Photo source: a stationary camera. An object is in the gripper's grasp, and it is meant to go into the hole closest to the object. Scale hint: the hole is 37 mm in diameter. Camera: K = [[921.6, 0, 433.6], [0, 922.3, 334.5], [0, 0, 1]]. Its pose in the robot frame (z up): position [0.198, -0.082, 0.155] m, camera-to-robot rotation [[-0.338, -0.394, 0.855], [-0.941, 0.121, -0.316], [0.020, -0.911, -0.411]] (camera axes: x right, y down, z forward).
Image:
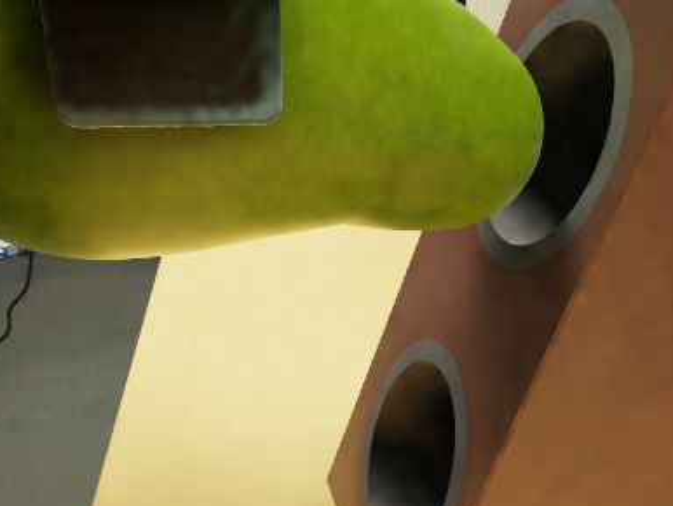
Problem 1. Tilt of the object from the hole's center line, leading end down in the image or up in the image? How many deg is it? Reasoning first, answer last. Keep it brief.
Leading end at (521,158)
30 mm back along its center line: (356,95)
If it were straight, that would be at (352,105)
The difference has a component of 10.3 px up in the image
At about 6.88 px/mm, that's 10.3 / 6.88 = 1.5 mm
Its rear end leans asin(1.5 / 30) = 3° that way, so its leading end points down in the image
Answer: 3 degrees down
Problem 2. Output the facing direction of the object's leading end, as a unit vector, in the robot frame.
[0.01, -0.93, -0.37]
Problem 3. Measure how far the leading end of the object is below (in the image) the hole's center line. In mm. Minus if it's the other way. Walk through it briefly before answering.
Leading end at (521,158), hole at (543,133)
Gap along the axis ≈ 2.3 mm
Pushed straight in, it lands at (533,161)
Its miss has a component of 29.4 px down in the image
Scale that way ≈ 6.27 px/mm
Offset = 29.4 / 6.27 = 4.7 mm
Answer: 4.7
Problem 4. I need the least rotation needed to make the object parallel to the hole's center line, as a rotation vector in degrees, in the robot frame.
[-3, 0, -1]
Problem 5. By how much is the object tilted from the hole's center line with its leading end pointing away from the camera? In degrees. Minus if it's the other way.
1
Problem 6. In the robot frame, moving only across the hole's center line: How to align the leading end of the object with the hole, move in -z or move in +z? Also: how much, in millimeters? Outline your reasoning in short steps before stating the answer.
Move down in the image ≈ -4.7 mm, along [-0.08, 0.32, -0.94]
Move away from the camera ≈ -0.2 mm, along [1.00, 0.02, -0.07]
z: -4.7 × -0.94 + -0.2 × -0.07 = 4.4 mm
Answer: 4.4 mm +z
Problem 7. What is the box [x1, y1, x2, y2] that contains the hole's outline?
[485, 20, 614, 244]
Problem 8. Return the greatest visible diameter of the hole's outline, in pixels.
235
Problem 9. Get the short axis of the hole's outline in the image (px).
110
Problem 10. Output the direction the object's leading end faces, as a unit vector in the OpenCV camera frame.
[0.86, 0.22, 0.46]
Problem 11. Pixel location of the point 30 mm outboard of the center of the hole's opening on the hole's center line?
(375,79)
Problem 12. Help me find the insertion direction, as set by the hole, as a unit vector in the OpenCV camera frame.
[0.88, 0.18, 0.43]
